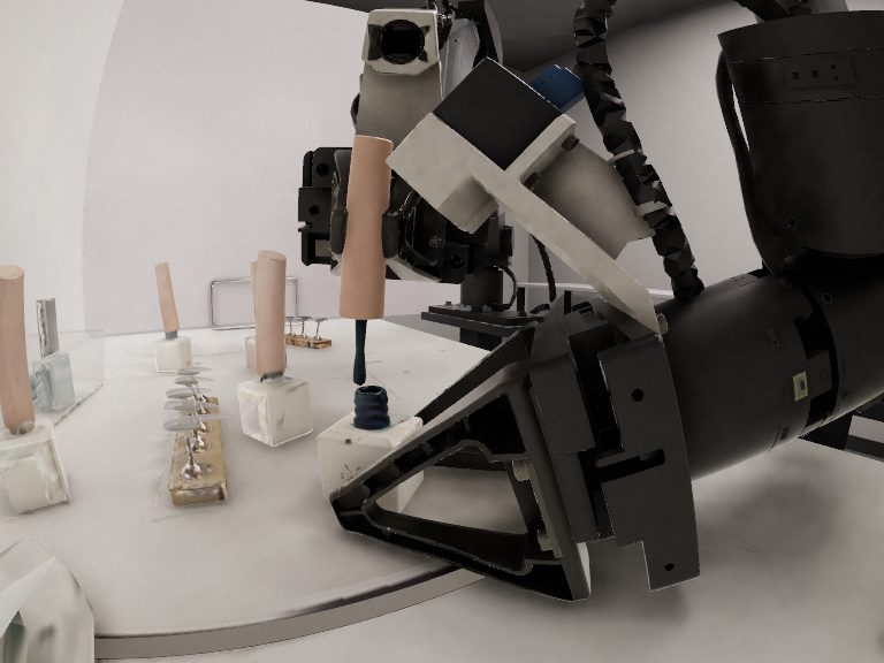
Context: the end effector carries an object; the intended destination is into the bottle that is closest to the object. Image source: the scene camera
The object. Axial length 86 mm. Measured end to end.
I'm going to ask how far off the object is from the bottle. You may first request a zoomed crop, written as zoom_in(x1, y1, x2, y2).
zoom_in(300, 300, 420, 420)
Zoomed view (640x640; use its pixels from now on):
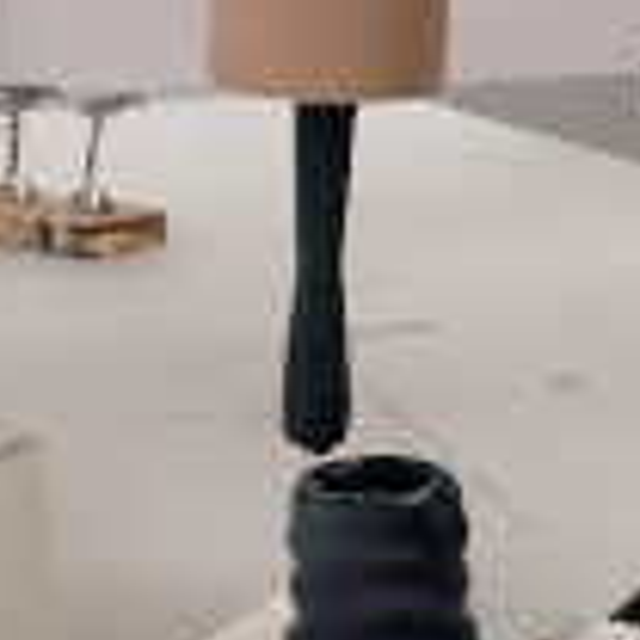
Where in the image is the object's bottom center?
(314, 450)
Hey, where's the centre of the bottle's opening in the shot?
(374, 477)
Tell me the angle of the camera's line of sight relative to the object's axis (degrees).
70 degrees
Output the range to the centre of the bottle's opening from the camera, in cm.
14.5 cm
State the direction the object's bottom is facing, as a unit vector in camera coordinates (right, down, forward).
[-0.08, 0.97, 0.21]
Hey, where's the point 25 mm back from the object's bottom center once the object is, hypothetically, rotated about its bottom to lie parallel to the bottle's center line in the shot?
(302, 74)
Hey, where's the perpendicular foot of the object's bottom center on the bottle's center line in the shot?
(373, 457)
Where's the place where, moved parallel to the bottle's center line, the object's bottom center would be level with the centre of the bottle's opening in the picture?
(315, 469)
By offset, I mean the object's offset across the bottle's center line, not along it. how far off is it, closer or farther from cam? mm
farther, 2.3 mm
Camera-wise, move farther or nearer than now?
Nearer
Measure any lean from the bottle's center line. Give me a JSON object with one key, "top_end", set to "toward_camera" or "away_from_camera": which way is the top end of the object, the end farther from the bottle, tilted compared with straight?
{"top_end": "toward_camera"}
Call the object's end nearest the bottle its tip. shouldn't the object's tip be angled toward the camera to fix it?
yes
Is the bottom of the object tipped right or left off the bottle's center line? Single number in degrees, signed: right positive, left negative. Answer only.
-3
